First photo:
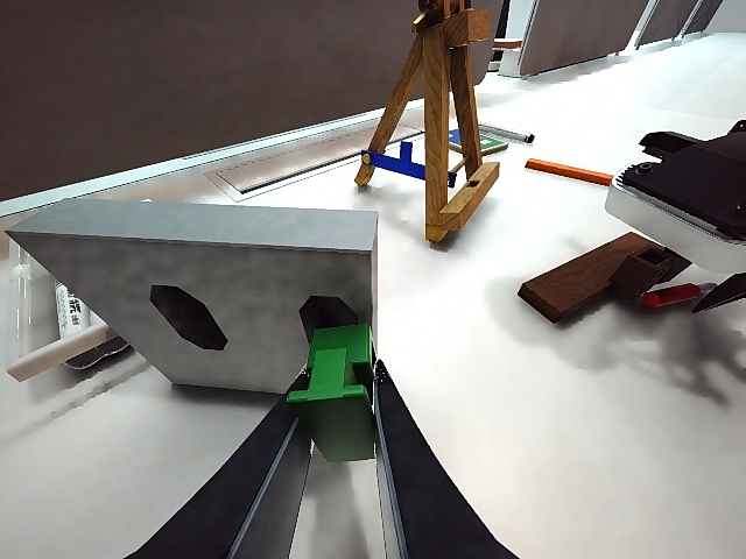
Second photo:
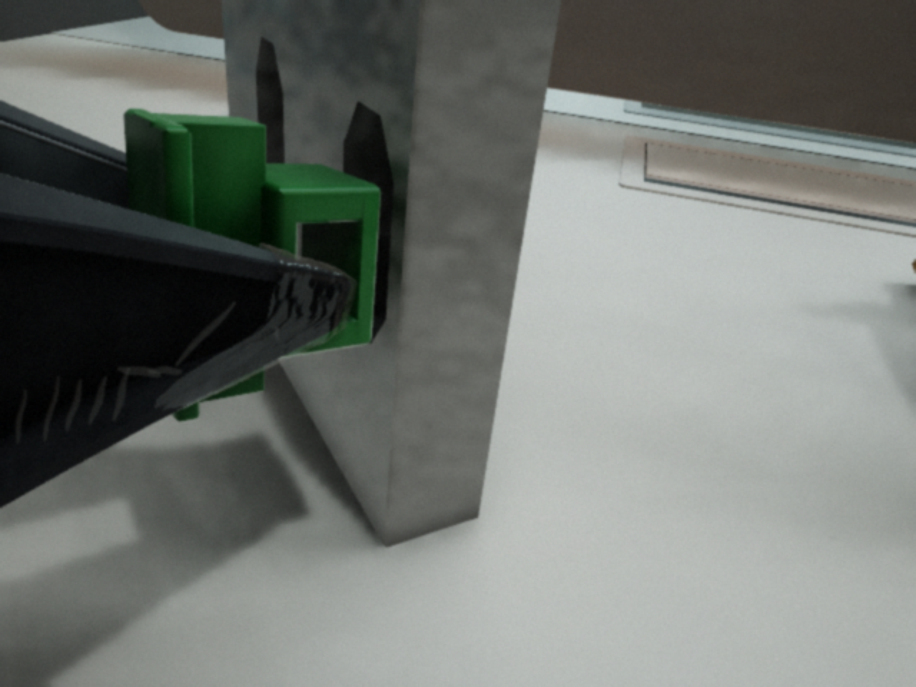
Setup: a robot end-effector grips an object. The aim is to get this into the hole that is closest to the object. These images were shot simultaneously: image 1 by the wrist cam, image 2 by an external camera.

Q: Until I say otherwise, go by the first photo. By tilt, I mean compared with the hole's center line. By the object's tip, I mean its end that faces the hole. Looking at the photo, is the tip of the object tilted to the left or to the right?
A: To the left.
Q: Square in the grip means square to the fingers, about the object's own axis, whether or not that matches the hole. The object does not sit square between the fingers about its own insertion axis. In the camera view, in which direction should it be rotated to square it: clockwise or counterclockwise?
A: Clockwise
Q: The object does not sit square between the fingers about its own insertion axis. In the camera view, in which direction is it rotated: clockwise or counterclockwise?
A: Counterclockwise
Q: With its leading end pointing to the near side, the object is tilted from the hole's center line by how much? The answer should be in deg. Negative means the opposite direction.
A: -7
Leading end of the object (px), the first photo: [348, 347]
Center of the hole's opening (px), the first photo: [331, 332]
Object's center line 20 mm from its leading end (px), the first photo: [344, 393]
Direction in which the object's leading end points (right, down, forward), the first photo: [-0.02, -0.62, 0.79]
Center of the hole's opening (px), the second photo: [364, 229]
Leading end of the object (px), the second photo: [348, 252]
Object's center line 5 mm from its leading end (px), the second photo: [323, 254]
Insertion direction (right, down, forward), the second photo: [0.87, -0.17, 0.45]
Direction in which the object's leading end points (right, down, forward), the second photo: [0.80, -0.14, 0.58]
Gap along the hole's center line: 6 mm
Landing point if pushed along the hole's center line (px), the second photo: [381, 248]
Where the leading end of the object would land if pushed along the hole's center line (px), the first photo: [350, 334]
